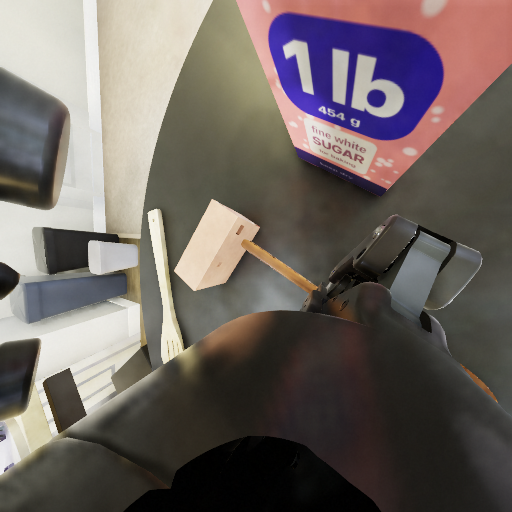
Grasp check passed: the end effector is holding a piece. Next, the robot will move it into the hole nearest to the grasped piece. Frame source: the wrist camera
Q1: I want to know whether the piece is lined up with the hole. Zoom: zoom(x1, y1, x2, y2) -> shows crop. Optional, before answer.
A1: zoom(190, 180, 290, 280)
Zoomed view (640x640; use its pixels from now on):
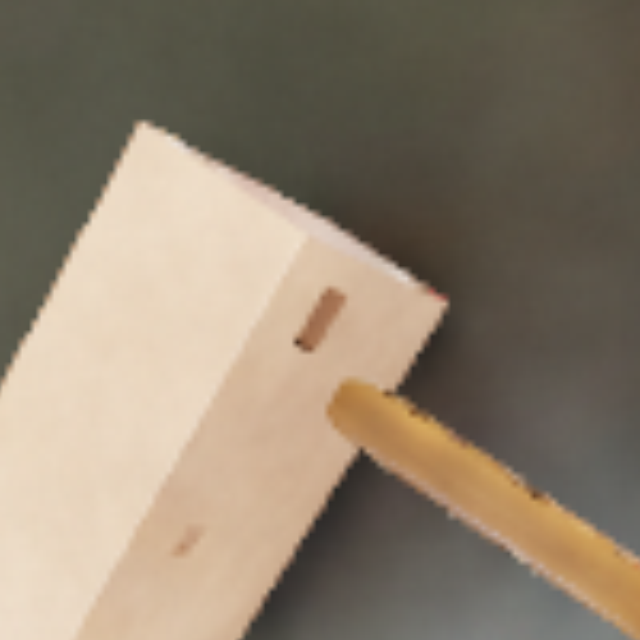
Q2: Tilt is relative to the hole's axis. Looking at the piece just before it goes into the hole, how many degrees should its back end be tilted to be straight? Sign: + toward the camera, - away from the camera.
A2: +4°
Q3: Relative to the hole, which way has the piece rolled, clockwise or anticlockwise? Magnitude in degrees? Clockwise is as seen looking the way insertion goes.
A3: Unclear from this view: somewhere between 8° clockwise and 40° anticlockwise. A closer look or another angle would help.
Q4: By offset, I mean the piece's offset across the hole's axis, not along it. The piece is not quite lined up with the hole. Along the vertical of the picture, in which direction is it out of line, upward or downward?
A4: Downward
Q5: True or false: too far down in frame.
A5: True
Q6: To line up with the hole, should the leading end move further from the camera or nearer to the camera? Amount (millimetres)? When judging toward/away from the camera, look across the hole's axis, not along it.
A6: Can't tell exactly from this view: probably between 10.0 mm nearer and 0.0 mm. I'd look again from closer, or from another side.
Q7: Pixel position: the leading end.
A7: [339, 394]
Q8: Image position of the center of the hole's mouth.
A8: [320, 320]
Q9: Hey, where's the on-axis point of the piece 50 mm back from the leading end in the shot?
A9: [589, 567]
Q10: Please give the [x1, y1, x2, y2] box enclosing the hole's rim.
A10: [290, 285, 349, 353]
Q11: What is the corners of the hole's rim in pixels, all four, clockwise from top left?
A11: [327, 285], [349, 294], [314, 353], [290, 346]
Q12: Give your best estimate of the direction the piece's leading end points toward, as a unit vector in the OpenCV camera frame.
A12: [-0.79, -0.56, 0.25]
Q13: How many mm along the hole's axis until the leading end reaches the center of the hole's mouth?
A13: 9.8 mm
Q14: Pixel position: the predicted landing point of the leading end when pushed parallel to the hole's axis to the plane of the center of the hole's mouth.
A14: [297, 363]
